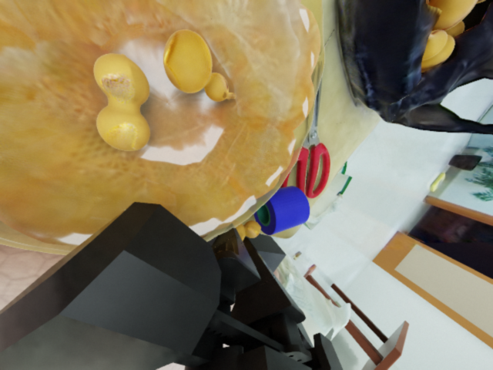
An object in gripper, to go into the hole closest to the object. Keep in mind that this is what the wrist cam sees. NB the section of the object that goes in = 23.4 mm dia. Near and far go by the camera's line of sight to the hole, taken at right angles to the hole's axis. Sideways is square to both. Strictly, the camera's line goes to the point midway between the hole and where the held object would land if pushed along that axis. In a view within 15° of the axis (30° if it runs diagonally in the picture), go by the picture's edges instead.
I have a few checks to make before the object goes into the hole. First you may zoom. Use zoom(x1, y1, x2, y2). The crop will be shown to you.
zoom(210, 170, 310, 270)
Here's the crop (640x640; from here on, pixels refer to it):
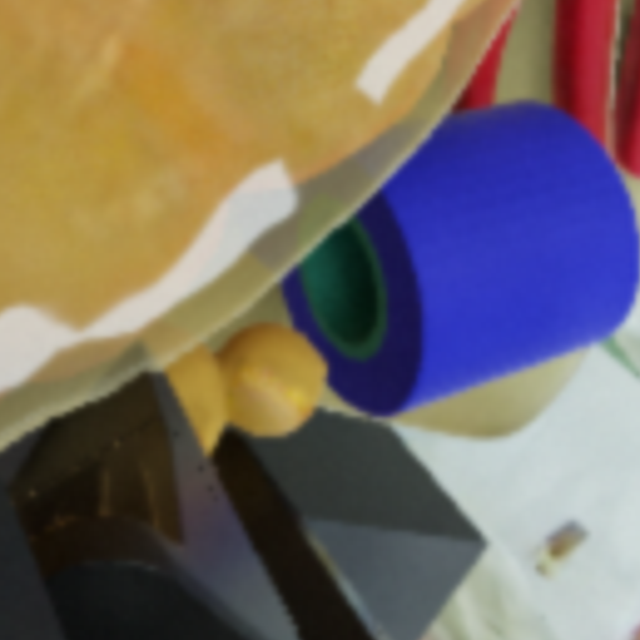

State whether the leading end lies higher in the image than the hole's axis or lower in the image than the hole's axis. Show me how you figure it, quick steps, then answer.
Leading end at (325, 366), hole at (338, 277)
Gap along the axis ≈ 10.2 mm
Pushed straight in, it lands at (373, 351)
Its miss has a component of 81.3 px toward the bottom of the picture
Scale that way ≈ 5.63 px/mm
Offset = 81.3 / 5.63 = 14.4 mm
Answer: Lower

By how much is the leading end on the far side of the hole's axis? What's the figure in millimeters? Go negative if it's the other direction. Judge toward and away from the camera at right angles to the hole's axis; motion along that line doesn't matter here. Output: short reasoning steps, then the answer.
Leading end at (325, 366), hole at (338, 277)
Gap along the axis ≈ 10.2 mm
Pushed straight in, it lands at (373, 351)
Its miss has a component of 12.0 px nearer to the camera
Scale that way ≈ 2.66 px/mm
Offset = 12.0 / 2.66 = 4.5 mm
Answer: -4.5

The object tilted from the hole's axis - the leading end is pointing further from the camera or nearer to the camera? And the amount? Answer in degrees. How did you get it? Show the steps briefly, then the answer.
If it were straight, the object would be seen about 64° from end-on
It's seen about 78° from end-on
Its back end leans 78 - 64 = 14° further from the camera, so its leading end points nearer to the camera
Answer: Nearer, 14°

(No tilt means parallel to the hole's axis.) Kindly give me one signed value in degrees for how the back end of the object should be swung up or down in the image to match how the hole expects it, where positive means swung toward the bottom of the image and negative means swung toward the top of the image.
+5°
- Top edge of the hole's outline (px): (318, 211)
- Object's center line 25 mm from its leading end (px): (184, 394)
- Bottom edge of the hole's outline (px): (359, 345)
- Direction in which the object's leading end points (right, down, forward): [0.98, -0.14, 0.15]
